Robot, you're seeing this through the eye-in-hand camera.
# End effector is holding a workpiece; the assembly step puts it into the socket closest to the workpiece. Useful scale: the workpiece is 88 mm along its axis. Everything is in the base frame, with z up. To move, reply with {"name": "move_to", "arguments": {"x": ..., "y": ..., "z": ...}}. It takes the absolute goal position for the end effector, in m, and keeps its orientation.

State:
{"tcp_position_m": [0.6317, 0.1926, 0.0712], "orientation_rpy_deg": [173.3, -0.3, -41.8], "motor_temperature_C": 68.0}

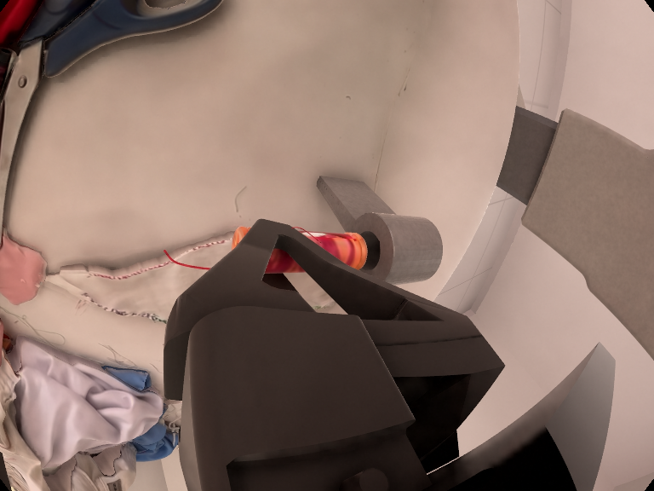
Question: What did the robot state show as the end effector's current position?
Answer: [0.6317, 0.1926, 0.0712]
